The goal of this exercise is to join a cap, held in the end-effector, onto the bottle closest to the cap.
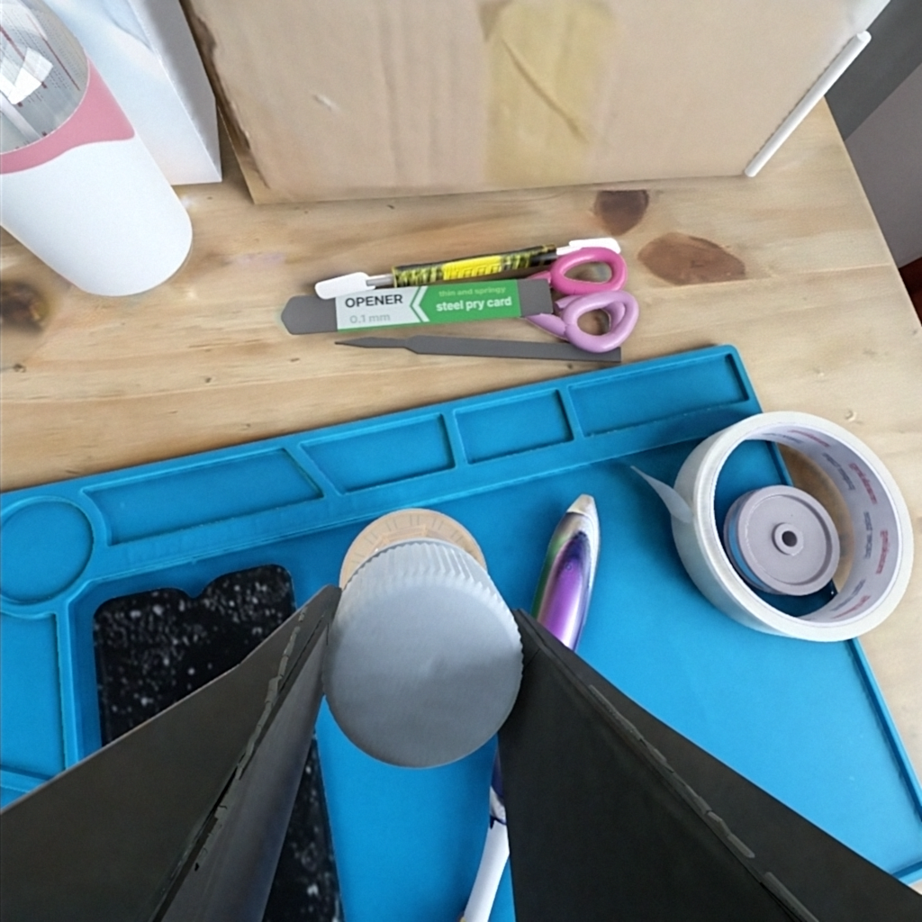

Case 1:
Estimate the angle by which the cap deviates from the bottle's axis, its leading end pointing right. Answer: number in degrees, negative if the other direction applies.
-2
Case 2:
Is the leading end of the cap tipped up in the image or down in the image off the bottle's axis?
Up
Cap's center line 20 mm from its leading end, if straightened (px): (419, 626)
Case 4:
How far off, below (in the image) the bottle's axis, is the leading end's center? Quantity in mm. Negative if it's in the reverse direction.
+6.1
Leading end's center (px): (418, 616)
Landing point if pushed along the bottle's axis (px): (418, 613)
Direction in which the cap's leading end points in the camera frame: [-0.13, -0.05, 0.99]
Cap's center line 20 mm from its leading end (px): (424, 663)
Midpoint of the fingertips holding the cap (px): (428, 590)
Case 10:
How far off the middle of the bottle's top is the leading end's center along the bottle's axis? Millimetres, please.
Unclear from nearly end-on: probably 1 to 12 mm. A look from the side would help.
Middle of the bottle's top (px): (414, 584)
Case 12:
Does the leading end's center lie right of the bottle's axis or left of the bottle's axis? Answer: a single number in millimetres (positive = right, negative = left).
+1.0
